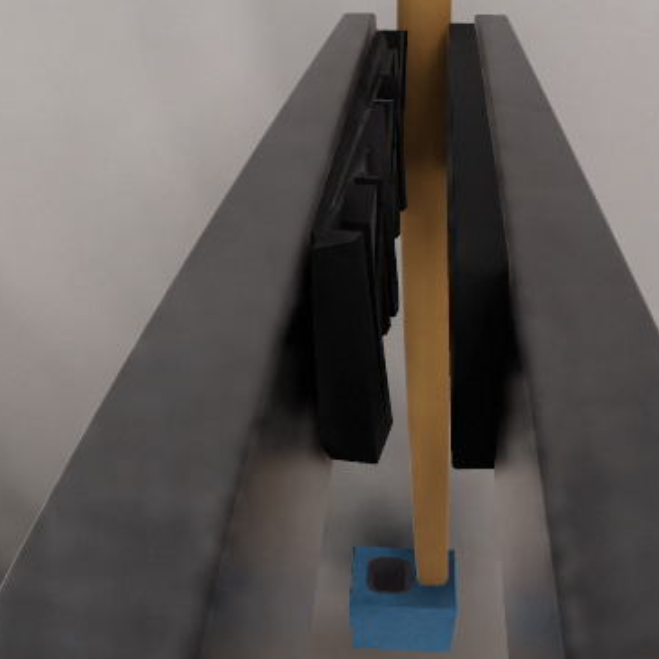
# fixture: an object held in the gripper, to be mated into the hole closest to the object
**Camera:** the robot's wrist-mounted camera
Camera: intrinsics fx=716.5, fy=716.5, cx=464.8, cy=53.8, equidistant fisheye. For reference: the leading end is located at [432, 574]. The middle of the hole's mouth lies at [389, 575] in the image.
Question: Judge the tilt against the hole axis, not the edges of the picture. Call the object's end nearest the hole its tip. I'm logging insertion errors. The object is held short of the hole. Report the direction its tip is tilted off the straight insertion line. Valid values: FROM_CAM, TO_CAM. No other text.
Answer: FROM_CAM

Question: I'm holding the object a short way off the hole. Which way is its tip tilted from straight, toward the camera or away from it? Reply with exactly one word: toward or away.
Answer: away

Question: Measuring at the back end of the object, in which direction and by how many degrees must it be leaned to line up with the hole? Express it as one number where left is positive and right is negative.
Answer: -3°

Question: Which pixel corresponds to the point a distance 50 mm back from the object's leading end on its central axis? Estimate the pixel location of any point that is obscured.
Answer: [428, 452]

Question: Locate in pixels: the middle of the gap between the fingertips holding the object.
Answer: [424, 96]

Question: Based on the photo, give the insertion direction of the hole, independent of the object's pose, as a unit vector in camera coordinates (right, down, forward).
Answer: [-0.08, 0.95, 0.29]

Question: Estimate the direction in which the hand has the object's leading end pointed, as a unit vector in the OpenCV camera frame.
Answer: [-0.02, 0.93, 0.37]

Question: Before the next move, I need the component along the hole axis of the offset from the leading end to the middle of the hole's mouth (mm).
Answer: 1.3 mm

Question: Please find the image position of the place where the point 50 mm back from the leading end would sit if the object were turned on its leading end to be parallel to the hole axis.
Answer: [446, 436]

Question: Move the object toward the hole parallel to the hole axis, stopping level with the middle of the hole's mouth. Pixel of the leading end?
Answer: [432, 577]
